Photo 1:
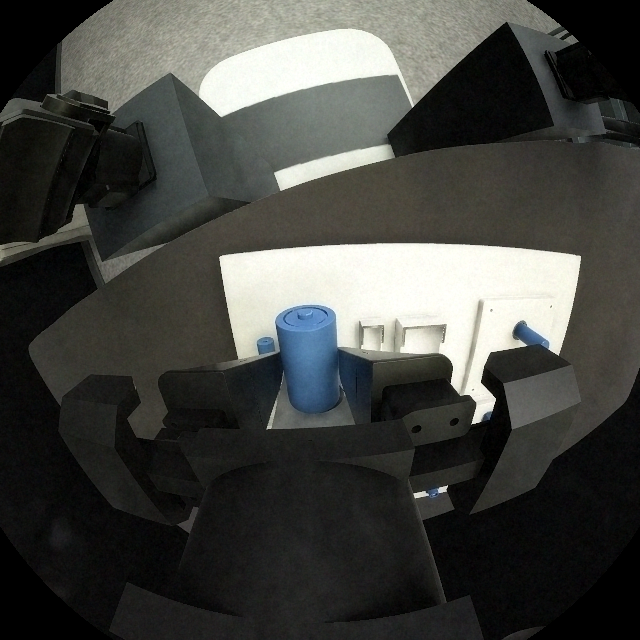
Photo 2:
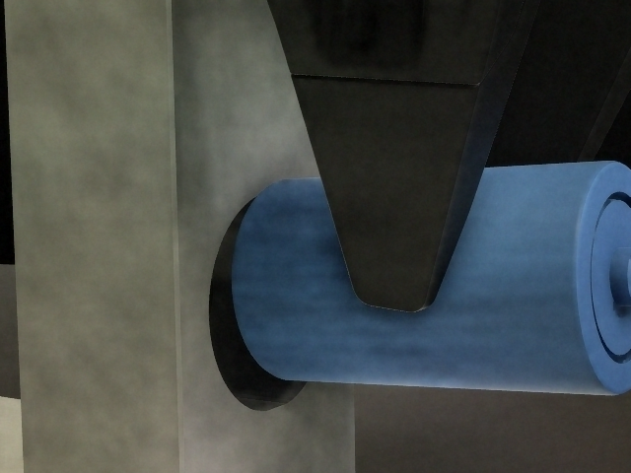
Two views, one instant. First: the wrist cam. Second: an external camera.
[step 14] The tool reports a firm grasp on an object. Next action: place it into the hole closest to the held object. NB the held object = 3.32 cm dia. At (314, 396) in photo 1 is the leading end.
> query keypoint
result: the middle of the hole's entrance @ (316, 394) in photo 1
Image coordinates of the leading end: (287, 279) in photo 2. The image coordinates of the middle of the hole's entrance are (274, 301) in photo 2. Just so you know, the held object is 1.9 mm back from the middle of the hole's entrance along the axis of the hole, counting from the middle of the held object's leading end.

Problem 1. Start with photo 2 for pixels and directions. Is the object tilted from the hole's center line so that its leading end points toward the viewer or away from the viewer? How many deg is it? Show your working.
If it were straight, the object would be seen about 57° from end-on
It's seen about 55° from end-on
Its back end leans 57 - 55 = 2° toward the viewer, so its leading end points away from the viewer
Answer: 2 deg away
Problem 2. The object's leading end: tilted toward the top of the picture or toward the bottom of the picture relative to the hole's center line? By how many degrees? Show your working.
Leading end at (287, 279)
50 mm back along its center line: (569, 278)
If it were straight, that would be at (572, 297)
The difference has a component of 19.0 px toward the top of the picture
At about 6.84 px/mm, that's 19.0 / 6.84 = 2.8 mm
Its back end leans asin(2.8 / 50) = 3° that way, so its leading end points toward the bottom of the picture
Answer: 3 deg down
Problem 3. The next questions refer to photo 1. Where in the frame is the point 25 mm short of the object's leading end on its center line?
(310, 365)
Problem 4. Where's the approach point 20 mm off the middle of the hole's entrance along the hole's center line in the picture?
(313, 370)
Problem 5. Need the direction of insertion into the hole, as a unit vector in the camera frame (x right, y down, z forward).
[0.09, 0.92, 0.38]
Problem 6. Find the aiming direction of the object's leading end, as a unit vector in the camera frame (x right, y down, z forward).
[0.07, 0.90, 0.44]
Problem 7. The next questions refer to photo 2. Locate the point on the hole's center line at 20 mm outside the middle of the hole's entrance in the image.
(378, 308)
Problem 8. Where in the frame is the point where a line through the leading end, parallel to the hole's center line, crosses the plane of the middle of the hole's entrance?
(278, 278)
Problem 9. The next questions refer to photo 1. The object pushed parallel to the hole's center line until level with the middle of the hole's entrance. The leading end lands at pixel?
(314, 398)
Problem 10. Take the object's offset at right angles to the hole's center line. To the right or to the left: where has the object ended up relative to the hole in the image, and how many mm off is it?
To the left, 1.7 mm
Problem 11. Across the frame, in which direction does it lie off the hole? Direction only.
left
